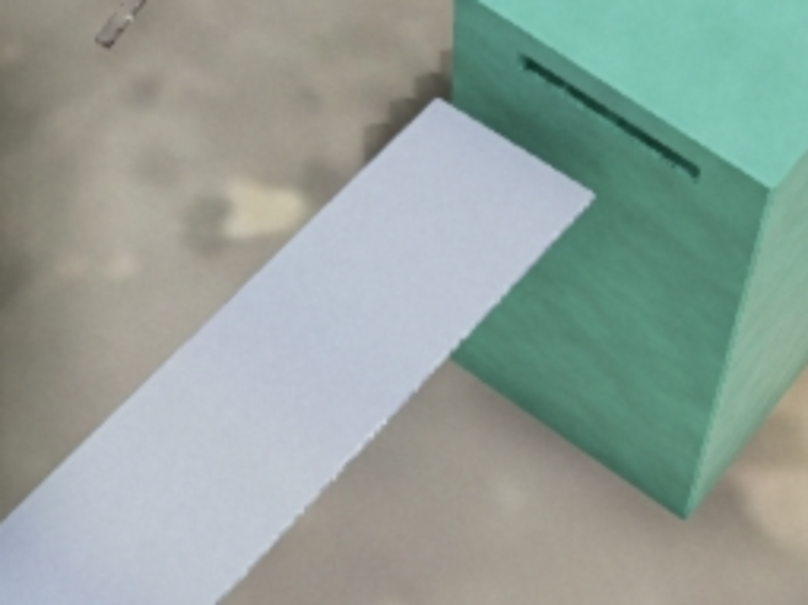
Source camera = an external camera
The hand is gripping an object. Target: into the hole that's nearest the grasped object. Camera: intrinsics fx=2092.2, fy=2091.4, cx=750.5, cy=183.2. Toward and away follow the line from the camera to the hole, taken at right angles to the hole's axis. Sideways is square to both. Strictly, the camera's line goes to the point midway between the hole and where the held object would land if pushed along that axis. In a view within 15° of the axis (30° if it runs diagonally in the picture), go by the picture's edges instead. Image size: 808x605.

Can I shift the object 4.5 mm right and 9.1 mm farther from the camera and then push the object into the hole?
No. That move goes the wrong way. Twist the object 5 degrees clockwise, as seen from its rear end. Move the object 4.5 mm right and 9.1 mm closer to the camera. Then guide it straight in.
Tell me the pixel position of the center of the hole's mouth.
[606, 116]
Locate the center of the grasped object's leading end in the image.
[514, 147]
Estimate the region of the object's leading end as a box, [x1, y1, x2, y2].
[437, 96, 593, 198]
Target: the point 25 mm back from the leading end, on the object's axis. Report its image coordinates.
[345, 320]
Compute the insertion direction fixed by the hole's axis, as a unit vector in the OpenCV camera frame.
[0.55, -0.66, 0.51]
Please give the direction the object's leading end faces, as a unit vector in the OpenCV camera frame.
[0.57, -0.65, 0.50]
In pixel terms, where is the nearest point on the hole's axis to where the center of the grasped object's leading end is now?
[579, 146]
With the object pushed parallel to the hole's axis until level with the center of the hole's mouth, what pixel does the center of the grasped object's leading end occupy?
[541, 118]
